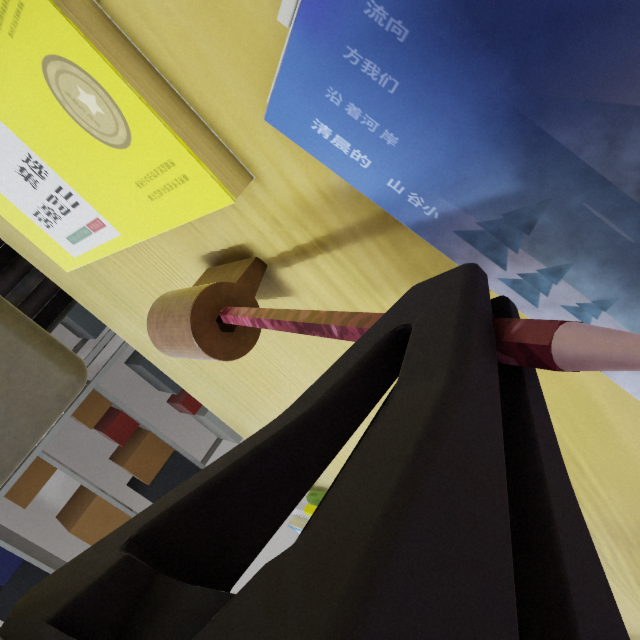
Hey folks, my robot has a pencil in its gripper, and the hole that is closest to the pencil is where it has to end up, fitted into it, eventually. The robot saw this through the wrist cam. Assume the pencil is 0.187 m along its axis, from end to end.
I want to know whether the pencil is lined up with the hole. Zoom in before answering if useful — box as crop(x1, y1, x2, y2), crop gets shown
crop(180, 260, 280, 360)
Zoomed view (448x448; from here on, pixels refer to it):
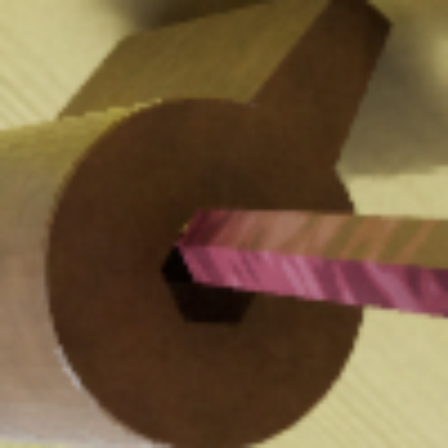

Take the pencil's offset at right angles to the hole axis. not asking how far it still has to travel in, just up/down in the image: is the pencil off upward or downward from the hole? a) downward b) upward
b

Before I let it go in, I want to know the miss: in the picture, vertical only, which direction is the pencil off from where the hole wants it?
Up

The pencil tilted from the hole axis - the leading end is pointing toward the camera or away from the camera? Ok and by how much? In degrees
11.8 degrees away

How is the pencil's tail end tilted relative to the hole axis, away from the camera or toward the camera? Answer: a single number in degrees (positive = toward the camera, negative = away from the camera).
11.8

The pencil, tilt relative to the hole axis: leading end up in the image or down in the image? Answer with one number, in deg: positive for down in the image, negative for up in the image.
-2.5

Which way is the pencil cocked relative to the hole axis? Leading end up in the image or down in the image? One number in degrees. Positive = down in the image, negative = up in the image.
-2.5

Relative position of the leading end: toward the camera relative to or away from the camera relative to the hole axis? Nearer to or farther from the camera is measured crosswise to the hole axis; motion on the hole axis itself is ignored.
toward

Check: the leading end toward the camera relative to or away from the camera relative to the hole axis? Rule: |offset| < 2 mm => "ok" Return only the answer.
ok
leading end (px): (218, 246)
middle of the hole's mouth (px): (212, 274)
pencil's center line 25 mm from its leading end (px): (301, 253)
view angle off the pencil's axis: 14.5 degrees
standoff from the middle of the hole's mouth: 3.1 mm
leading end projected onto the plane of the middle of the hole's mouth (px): (202, 247)
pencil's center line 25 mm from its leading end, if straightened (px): (362, 235)
